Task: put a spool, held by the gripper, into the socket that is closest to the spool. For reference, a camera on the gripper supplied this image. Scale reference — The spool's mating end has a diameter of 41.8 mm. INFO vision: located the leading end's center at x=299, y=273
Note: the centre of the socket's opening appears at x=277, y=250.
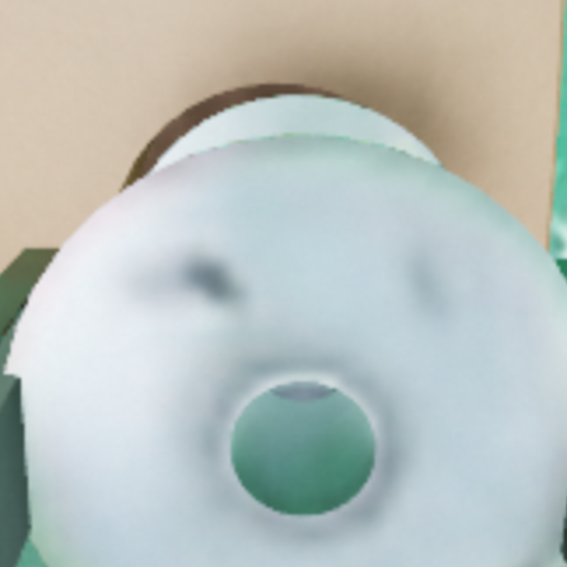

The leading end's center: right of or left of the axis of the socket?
right

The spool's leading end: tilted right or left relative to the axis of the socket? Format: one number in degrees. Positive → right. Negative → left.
1.0

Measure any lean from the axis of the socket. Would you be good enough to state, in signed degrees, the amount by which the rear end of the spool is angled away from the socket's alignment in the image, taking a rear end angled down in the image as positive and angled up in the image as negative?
-3.7°

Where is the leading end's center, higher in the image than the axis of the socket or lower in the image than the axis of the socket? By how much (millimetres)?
higher, 0.2 mm

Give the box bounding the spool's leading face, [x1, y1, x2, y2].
[122, 95, 474, 440]

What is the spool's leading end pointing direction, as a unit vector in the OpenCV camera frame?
[0.04, -0.34, 0.94]

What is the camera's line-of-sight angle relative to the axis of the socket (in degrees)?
13.5 degrees

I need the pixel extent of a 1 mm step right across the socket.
7.8

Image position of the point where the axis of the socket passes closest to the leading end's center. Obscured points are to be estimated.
x=278, y=275

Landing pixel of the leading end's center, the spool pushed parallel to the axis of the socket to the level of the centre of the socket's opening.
x=296, y=249
